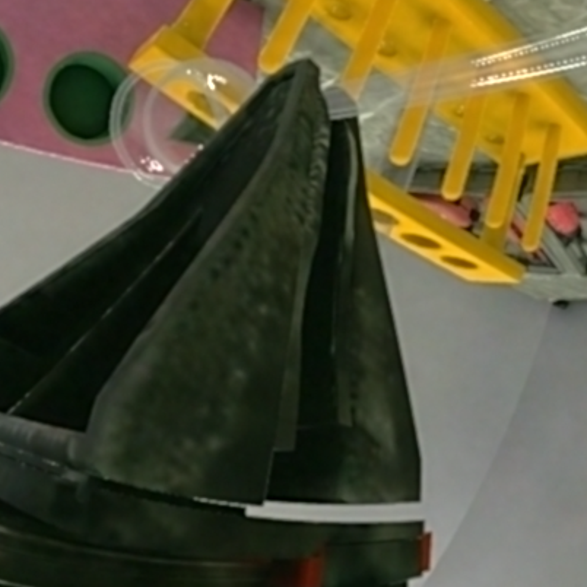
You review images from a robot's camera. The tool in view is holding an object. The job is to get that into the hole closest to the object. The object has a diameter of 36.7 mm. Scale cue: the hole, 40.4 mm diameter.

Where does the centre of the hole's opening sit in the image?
[89, 98]
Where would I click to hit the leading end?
[169, 125]
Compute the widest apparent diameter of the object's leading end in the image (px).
130 px
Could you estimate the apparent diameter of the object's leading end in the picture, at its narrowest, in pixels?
114 px
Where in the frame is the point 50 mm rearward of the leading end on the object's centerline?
[292, 108]
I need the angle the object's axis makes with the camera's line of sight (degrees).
30.0°
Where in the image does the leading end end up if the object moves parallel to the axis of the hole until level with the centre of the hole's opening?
[80, 134]
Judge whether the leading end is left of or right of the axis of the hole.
left
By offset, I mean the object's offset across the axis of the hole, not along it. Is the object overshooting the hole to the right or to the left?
left
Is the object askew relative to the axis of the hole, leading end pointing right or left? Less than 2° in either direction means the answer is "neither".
left
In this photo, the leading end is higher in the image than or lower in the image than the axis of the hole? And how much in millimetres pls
lower, 17 mm
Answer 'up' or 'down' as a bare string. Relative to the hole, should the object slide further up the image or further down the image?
up
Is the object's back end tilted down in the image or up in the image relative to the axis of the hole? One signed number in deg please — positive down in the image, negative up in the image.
-1.2
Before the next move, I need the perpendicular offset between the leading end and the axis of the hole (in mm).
18 mm
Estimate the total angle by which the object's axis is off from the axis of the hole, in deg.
6.8°
